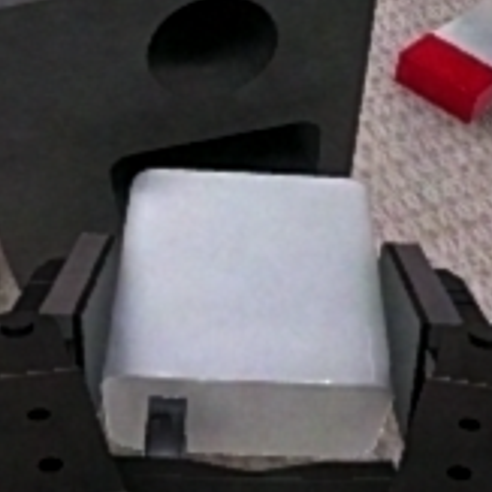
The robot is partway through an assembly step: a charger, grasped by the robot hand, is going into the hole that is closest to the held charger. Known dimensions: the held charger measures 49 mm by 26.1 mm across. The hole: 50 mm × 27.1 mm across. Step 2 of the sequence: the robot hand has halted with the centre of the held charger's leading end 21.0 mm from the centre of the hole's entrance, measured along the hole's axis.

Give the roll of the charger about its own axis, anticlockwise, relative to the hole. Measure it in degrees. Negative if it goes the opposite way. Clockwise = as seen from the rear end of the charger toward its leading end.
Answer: -4
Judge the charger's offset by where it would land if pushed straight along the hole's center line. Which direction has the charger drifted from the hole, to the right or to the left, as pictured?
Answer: It has drifted to the right.
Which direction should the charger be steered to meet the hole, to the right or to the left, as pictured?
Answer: It should be steered to the left.
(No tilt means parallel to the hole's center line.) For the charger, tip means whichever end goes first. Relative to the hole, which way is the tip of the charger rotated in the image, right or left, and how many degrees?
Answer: Right, 14 degrees
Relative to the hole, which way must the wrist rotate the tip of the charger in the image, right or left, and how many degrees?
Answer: Left, 14 degrees
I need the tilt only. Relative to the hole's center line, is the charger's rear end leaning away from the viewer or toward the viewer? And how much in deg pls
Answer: Toward, 11°
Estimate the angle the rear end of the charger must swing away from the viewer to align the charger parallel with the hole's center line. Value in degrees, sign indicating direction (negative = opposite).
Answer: 11
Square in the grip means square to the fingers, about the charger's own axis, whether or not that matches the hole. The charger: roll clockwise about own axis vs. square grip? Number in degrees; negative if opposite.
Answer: 2
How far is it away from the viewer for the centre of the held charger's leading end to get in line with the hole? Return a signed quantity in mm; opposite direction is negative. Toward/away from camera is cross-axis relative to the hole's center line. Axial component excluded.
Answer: 9.9
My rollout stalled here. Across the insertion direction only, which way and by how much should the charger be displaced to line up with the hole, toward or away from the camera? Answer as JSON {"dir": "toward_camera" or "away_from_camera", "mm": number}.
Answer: {"dir": "away_from_camera", "mm": 9.9}
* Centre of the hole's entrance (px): [218, 175]
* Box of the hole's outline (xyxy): [106, 117, 323, 230]
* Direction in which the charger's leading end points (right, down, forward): [0.01, -0.69, 0.73]
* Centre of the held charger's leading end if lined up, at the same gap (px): [240, 247]
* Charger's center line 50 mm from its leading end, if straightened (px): [318, 432]
